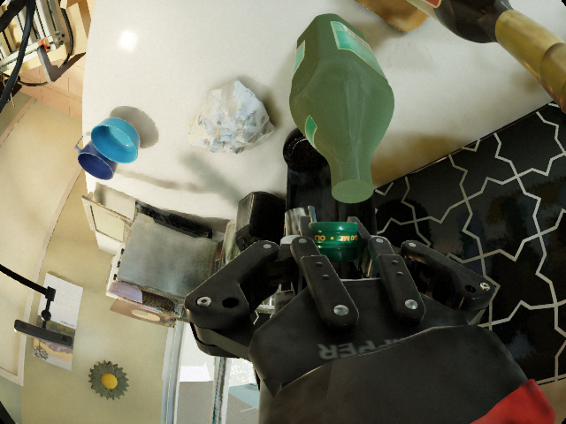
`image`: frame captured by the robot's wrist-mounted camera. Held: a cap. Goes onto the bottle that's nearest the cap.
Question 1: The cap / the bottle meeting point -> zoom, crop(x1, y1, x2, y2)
crop(260, 170, 390, 300)
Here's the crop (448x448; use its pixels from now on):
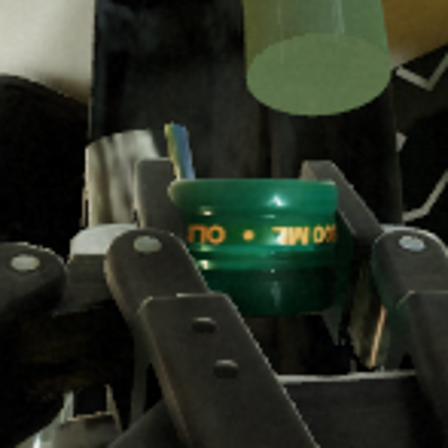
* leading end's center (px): [253, 180]
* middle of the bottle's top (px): [319, 77]
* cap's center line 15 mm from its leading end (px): [252, 261]
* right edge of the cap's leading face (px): [338, 181]
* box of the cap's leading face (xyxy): [169, 179, 337, 181]
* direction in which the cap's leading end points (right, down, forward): [0.02, -1.00, 0.05]
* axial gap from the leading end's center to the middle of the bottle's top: 10.9 mm
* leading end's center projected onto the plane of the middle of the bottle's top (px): [252, 129]
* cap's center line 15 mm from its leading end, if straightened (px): [254, 256]
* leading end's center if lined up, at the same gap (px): [323, 132]
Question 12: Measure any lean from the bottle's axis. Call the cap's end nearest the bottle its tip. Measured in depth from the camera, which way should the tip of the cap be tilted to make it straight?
Away from the camera
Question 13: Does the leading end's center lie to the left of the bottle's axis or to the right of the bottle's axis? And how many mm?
12.5 mm left
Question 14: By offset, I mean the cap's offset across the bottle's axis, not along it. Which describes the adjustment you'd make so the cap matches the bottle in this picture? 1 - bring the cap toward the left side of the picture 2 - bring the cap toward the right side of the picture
2
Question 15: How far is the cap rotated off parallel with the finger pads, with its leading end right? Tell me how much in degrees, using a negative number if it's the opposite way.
0.0
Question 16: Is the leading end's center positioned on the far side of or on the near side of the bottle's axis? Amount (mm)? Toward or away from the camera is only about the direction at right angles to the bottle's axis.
16.7 mm to the far side
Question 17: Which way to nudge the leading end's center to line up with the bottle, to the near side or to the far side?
near side
